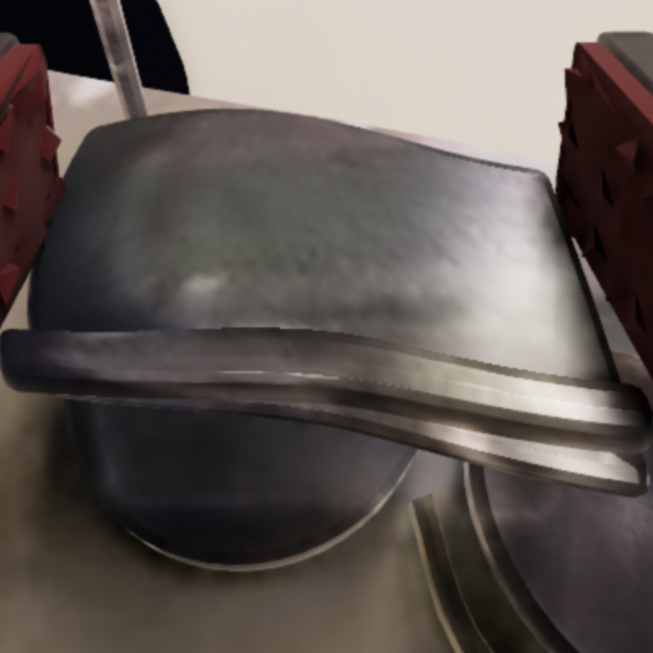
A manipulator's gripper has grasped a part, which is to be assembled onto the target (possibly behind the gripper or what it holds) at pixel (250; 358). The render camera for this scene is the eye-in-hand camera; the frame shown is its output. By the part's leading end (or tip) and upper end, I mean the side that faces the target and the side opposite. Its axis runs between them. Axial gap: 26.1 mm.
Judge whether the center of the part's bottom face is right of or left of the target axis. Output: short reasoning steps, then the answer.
Leading end at (321, 260), target at (250, 358)
Gap along the axis ≈ 26.1 mm
Pushed straight on, it lands at (321, 358)
Its miss has a component of 70.0 px right
Scale that way ≈ 8.89 px/mm
Offset = 70.0 / 8.89 = 7.9 mm
Final answer: Right
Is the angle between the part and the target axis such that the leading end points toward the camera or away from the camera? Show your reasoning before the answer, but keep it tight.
Leading end at (321, 260)
10 mm back along its center line: (322, 183)
If it were straight, that would be at (321, 205)
The difference has a component of 23.6 px away from the camera
At about 11.28 px/mm, that's 23.6 / 11.28 = 2.1 mm
Its upper end leans asin(2.1 / 10) = 12° that way, so its leading end points toward the camera
Final answer: Toward
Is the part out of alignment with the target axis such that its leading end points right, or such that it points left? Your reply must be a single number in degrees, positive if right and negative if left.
-2
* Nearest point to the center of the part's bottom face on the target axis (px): (230, 259)
